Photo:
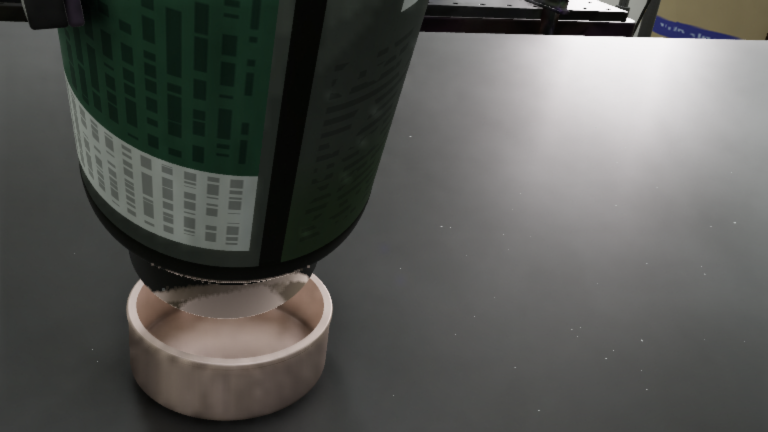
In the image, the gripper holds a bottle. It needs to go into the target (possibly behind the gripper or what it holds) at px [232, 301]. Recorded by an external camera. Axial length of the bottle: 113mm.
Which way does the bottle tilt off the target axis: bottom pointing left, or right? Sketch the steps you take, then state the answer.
Bottom at [226, 238]
50 mm back along its center line: [238, 91]
If it were straight, that would be at [229, 45]
The difference has a component of 9.5 px right
At about 4.78 px/mm, that's 9.5 / 4.78 = 2.0 mm
Its rear end leans asin(2.0 / 50) = 2° that way, so its bottom points left
Answer: Left
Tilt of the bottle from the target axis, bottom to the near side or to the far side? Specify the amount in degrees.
23 degrees to the far side
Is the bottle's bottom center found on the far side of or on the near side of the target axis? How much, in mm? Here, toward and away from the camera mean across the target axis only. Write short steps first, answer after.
Bottom at [226, 238], target at [232, 301]
Gap along the axis ≈ 18.7 mm
Pushed straight in, it lands at [225, 299]
Its miss has a component of 2.3 px to the far side
Scale that way ≈ 2.14 px/mm
Offset = 2.3 / 2.14 = 1.1 mm
Answer: 1.1 mm to the far side
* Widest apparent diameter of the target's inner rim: 187 px
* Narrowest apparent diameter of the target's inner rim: 106 px
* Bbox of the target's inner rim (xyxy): [136, 253, 324, 360]
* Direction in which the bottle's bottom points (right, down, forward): [-0.21, 0.62, 0.75]
